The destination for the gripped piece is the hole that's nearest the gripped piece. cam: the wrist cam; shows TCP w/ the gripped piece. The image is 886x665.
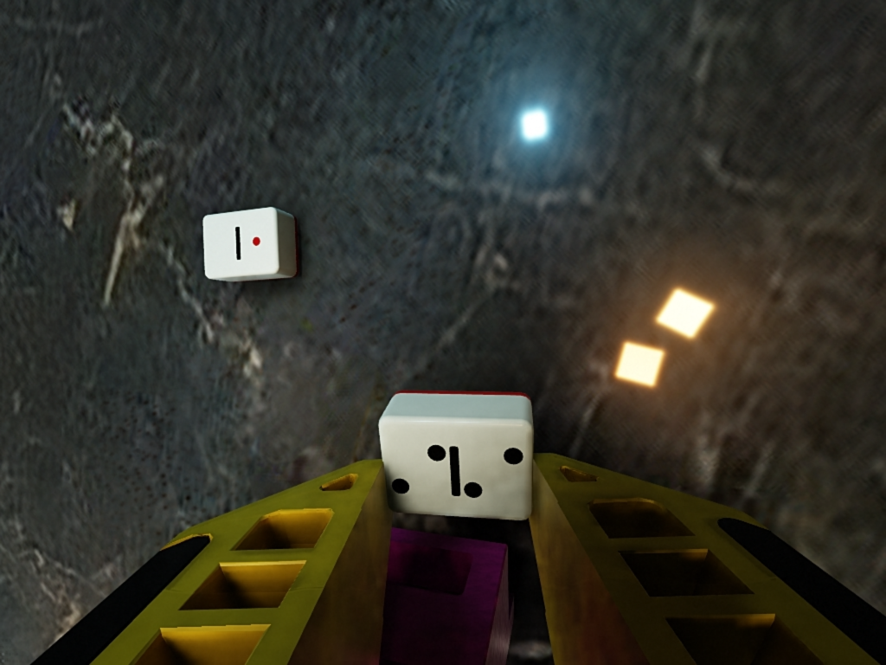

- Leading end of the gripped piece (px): (461, 497)
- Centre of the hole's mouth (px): (411, 564)
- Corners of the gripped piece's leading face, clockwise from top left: (402, 474), (529, 480), (531, 524), (386, 514)
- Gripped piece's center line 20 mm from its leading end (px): (457, 411)
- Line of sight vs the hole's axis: 50 degrees
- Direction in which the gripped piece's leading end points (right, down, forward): [0.05, 0.95, 0.30]
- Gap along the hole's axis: 27.5 mm
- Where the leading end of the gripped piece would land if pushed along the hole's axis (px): (465, 606)
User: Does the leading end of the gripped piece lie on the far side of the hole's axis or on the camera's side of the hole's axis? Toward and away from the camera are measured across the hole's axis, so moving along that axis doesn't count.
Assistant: Camera's side
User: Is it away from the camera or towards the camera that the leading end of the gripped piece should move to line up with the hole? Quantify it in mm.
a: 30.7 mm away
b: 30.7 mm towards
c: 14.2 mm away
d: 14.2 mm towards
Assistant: c
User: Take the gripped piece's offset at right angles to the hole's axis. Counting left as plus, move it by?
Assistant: 12.3 mm
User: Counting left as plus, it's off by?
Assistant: -12.3 mm
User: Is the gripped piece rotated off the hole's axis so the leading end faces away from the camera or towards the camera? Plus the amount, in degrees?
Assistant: Away, 5 degrees
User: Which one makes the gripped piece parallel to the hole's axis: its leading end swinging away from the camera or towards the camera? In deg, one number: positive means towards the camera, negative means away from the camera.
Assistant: 5
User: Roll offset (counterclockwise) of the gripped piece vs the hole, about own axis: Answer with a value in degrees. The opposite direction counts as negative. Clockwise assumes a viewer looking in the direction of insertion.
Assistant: 6
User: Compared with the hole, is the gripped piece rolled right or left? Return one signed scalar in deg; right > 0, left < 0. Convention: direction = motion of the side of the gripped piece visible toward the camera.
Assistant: 6
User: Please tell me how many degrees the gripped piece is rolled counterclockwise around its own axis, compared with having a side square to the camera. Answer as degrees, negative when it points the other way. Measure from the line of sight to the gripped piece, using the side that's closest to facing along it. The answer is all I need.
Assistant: -8
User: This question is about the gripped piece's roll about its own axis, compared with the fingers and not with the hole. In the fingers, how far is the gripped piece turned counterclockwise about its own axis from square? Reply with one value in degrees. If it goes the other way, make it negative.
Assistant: -8
